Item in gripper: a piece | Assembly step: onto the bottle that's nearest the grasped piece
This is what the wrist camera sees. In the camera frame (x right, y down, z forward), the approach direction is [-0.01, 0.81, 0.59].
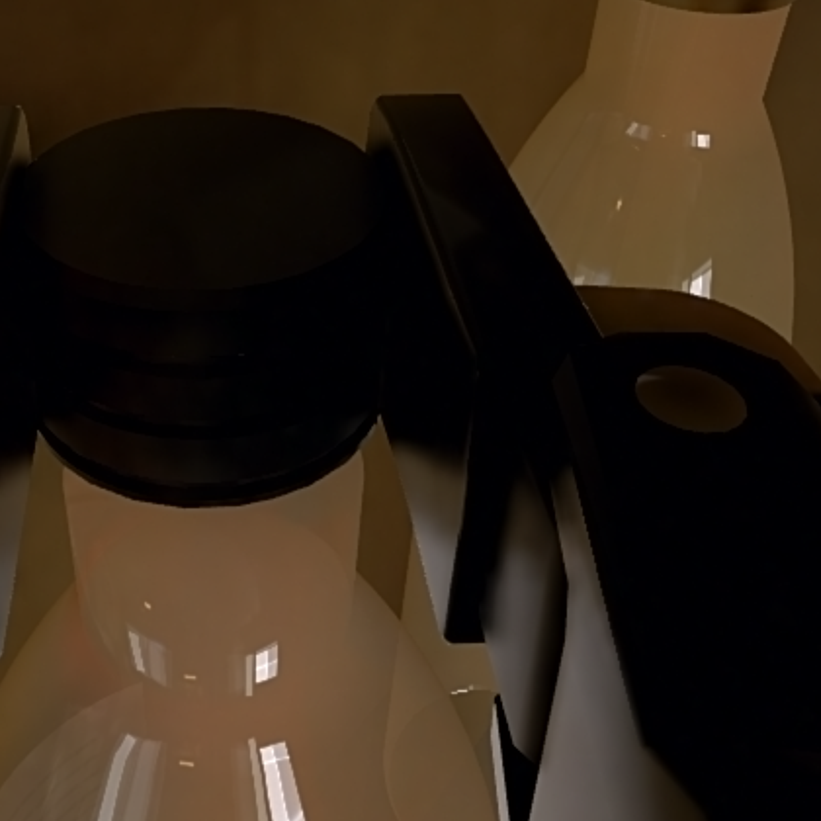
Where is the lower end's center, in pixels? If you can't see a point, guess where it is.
[207, 382]
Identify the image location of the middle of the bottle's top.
[213, 464]
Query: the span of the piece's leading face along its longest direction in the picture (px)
355 px
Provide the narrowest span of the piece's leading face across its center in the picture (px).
225 px
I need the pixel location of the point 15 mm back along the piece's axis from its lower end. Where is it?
[203, 230]
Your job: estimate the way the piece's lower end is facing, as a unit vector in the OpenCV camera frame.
[0.00, 0.82, 0.57]
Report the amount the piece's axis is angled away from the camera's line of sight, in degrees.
51°
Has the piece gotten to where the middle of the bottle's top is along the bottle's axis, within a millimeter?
no
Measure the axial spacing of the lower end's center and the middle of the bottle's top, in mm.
4.9 mm
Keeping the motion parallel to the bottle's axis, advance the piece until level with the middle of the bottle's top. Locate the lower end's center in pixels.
[208, 425]
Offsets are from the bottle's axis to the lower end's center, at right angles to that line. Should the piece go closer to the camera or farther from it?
Closer
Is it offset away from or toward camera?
Away
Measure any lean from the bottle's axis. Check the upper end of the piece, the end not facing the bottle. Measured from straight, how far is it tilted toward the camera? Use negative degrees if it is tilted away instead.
-2°
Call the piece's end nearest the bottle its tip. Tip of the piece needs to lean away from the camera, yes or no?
Yes
